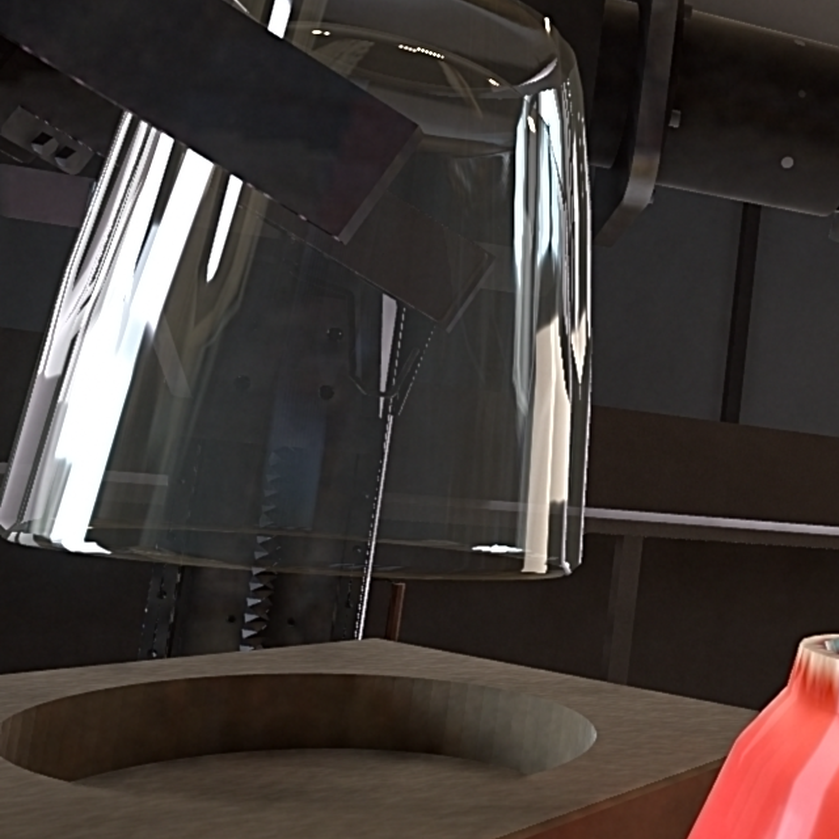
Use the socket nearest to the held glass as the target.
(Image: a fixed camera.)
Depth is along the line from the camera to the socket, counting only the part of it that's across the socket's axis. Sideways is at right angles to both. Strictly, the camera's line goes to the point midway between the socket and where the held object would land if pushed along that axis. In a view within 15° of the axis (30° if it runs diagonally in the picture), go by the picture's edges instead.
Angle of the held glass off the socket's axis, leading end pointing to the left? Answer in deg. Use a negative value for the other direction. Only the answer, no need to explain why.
1
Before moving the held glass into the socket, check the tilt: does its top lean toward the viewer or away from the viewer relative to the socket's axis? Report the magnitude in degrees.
1 degree away
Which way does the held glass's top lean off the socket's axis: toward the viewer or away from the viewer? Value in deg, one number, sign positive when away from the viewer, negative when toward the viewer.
1
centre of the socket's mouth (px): [325, 722]
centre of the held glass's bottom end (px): [315, 551]
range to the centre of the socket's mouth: 17.5 cm
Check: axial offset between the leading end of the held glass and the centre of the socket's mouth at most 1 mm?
no
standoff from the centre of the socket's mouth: 23.6 mm
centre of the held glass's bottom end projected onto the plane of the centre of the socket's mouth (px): [289, 721]
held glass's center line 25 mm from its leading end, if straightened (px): [340, 379]
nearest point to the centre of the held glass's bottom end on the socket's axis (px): [350, 554]
